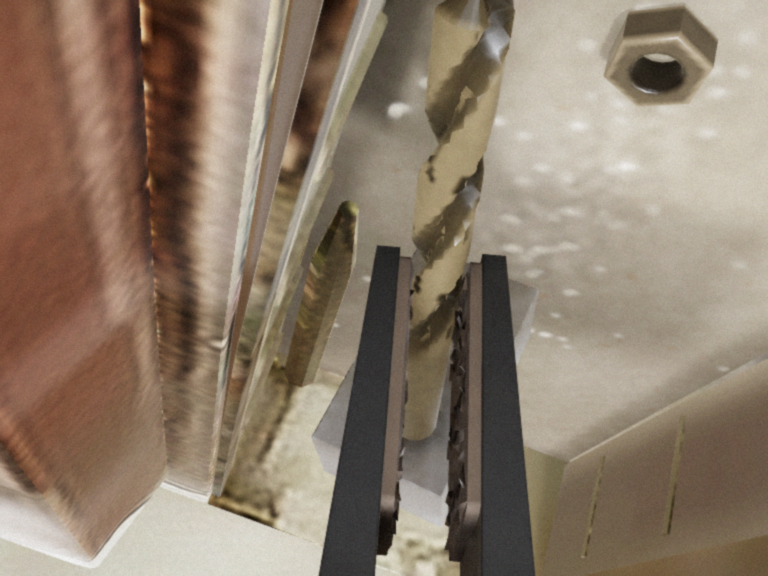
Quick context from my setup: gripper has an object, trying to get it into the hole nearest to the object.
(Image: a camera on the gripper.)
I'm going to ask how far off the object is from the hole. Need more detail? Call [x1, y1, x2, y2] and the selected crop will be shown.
[310, 320, 510, 520]
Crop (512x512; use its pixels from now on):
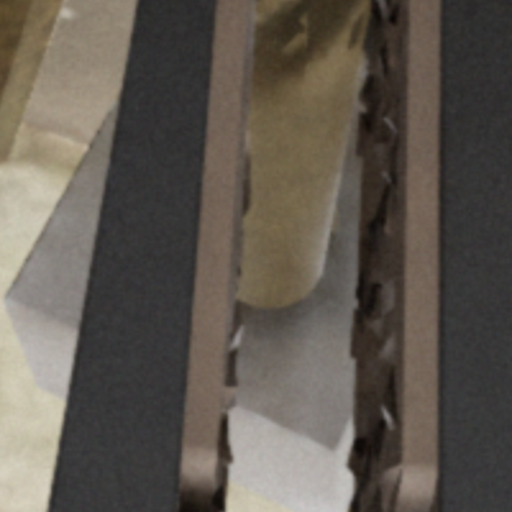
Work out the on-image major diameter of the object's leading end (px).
112 px
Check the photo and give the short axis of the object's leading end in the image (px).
99 px
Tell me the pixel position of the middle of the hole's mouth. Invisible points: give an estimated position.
(281, 215)
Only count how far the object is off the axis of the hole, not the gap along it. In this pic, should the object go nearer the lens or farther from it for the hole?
Farther
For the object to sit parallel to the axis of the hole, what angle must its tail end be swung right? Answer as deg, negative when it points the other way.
-6
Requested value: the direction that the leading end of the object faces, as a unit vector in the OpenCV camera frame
[-0.04, 0.59, 0.81]
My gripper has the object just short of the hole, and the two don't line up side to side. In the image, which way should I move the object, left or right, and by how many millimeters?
Right, 1.6 mm
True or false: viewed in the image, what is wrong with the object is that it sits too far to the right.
False
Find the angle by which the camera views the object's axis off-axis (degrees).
27 degrees
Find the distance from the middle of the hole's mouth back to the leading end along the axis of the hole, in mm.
5.4 mm
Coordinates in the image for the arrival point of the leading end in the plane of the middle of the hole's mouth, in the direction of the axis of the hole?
(269, 281)
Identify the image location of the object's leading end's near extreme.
(271, 312)
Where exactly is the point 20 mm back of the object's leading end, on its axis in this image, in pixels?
(283, 154)
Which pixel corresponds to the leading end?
(267, 261)
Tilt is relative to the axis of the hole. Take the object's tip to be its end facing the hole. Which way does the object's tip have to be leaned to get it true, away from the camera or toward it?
Away
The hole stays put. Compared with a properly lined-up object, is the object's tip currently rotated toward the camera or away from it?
The tip is rotated 6° toward the camera.
